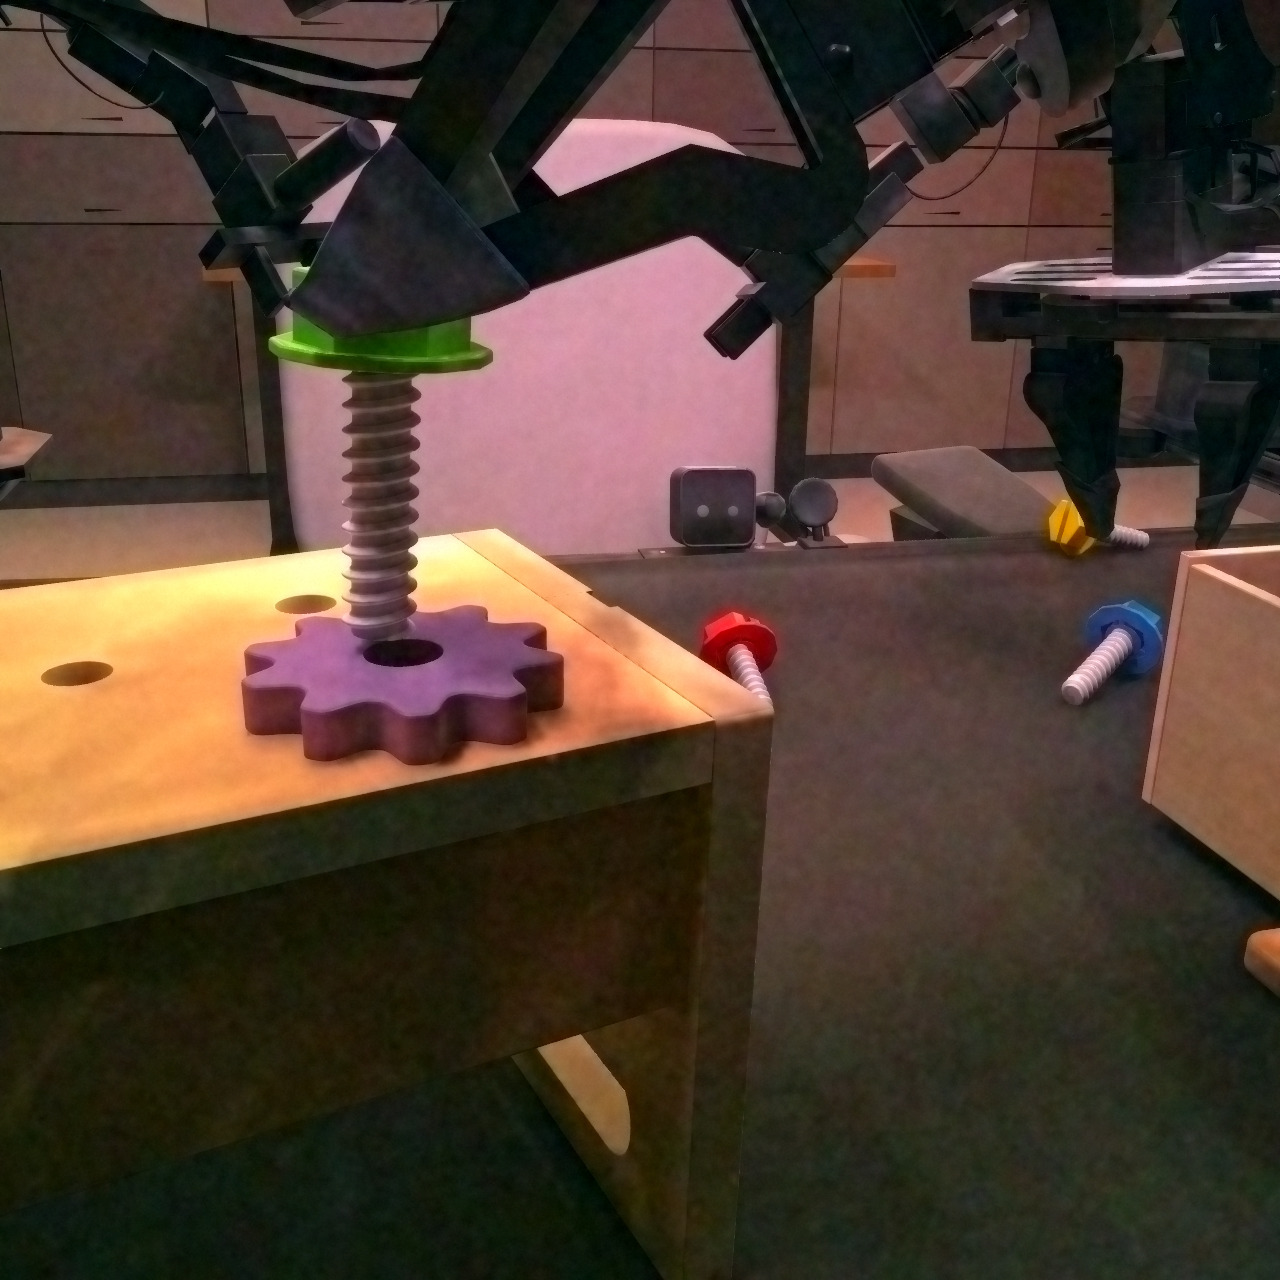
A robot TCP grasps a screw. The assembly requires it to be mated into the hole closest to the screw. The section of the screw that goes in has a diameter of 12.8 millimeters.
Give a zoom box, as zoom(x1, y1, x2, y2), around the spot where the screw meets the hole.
zoom(180, 340, 600, 760)
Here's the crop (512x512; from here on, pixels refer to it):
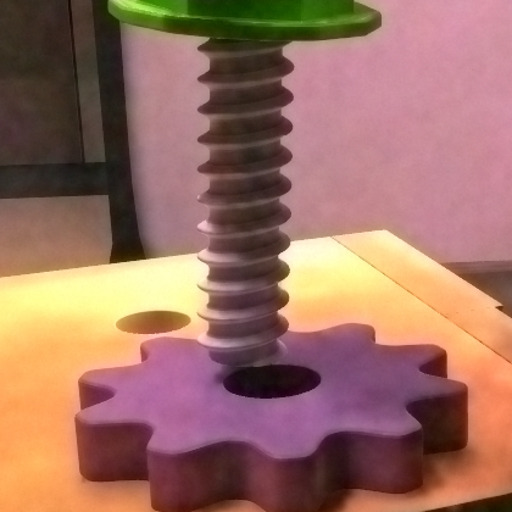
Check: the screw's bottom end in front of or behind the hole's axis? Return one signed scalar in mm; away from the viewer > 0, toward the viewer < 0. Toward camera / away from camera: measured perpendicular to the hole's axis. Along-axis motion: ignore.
+3.7
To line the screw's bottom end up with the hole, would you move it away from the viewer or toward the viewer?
Toward
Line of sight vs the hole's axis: 69°
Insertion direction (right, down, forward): [-0.01, 0.94, 0.35]
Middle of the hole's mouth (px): (272, 380)
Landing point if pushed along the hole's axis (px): (248, 372)
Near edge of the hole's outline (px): (273, 398)
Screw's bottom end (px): (247, 355)
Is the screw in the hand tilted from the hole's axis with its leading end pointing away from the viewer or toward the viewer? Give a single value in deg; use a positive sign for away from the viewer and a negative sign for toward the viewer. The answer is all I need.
-1
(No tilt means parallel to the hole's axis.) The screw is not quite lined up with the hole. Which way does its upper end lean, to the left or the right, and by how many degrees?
To the right, 4°
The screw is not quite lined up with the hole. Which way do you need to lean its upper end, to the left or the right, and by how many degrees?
To the left, 4°
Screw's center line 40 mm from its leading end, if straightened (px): (230, 70)
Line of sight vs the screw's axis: 71°
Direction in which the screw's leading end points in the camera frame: [-0.08, 0.94, 0.33]
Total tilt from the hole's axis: 4°
